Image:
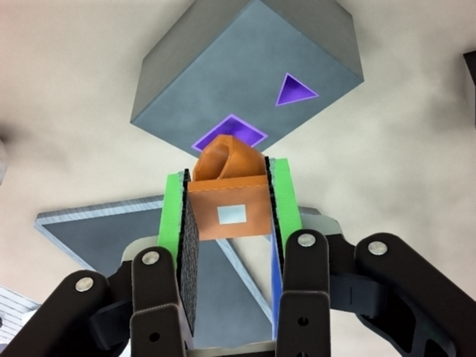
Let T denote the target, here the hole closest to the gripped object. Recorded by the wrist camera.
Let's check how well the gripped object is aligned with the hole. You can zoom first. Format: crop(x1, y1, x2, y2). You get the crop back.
crop(110, 60, 310, 260)
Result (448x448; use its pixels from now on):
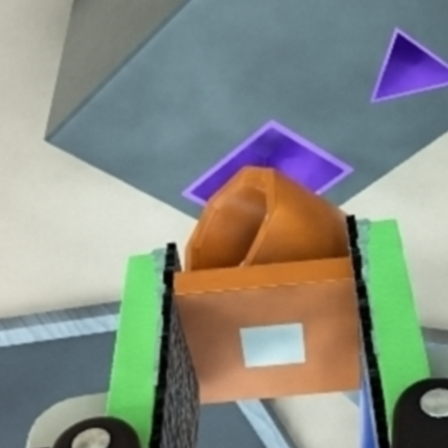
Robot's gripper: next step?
Tilt the gripped object's tail end 4.3° left and 8.2° away from the camera, pivoting on its leading end. Move the gripped object 0.009 m away from the camera. Then push it straight in.
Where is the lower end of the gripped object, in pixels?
(264, 204)
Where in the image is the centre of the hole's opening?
(266, 181)
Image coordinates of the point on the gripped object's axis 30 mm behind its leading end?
(272, 329)
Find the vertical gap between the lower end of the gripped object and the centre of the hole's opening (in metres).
0.013 m
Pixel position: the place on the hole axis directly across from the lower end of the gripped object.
(263, 233)
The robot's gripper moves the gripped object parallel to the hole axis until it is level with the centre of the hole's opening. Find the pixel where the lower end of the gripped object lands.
(266, 152)
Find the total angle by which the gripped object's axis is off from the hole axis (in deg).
9.2°
